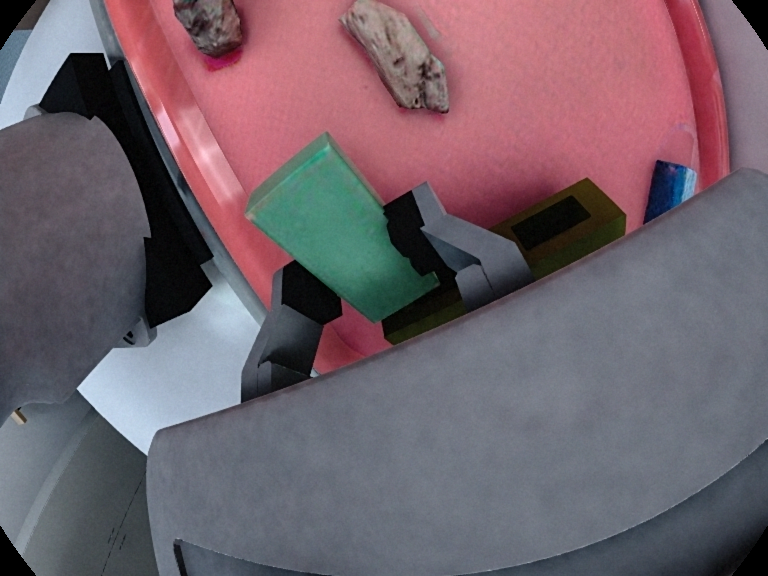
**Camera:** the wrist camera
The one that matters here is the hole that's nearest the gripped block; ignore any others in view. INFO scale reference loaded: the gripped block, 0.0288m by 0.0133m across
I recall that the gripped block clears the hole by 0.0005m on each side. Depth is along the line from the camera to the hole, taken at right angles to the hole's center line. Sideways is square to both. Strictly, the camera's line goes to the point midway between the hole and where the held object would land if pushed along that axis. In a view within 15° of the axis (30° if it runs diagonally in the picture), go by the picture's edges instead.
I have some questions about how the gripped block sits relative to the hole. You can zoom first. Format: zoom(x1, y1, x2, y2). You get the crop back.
zoom(220, 120, 550, 450)
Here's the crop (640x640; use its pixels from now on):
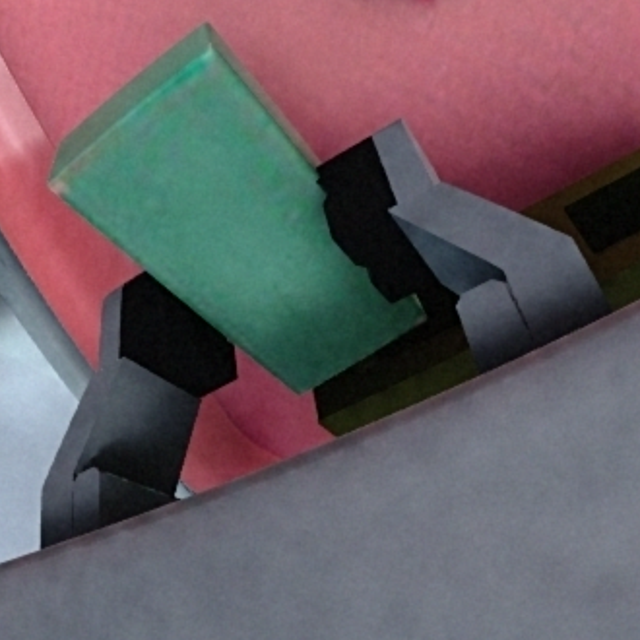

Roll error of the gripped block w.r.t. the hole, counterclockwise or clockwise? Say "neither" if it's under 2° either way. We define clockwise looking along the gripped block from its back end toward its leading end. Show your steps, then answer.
Across its leading end, its midline runs from (292, 372) to (417, 296)
Matched to the hole, that would run from (291, 367) to (420, 301)
So it's rolled about 5° counterclockwise
=> counterclockwise

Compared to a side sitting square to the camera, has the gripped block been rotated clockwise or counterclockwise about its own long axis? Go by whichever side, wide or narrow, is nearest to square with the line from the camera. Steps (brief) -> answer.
Across its leading end, its midline runs from (292, 372) to (417, 296)
Square to the camera, that would run from (299, 387) to (407, 284)
So it's rolled about 17° clockwise
=> clockwise

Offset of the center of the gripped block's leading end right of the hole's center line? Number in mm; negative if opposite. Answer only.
-11.7

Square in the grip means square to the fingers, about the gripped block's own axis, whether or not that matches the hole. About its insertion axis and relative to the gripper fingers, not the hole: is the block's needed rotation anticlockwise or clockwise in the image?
clockwise

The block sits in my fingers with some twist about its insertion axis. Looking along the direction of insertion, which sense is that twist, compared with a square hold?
Counterclockwise

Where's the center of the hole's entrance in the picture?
(414, 314)

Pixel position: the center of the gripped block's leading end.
(353, 335)

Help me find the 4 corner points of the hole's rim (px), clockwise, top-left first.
(344, 321), (469, 257), (492, 307), (356, 374)

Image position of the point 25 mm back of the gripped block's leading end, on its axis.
(279, 258)

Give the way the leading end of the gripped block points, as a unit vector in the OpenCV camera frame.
[0.52, 0.52, 0.67]

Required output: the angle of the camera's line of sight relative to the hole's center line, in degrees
42°

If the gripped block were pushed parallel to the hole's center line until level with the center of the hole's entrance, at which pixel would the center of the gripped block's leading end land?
(371, 354)

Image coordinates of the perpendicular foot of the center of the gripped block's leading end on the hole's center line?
(398, 294)

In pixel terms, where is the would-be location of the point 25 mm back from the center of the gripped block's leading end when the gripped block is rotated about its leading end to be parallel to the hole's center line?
(280, 259)
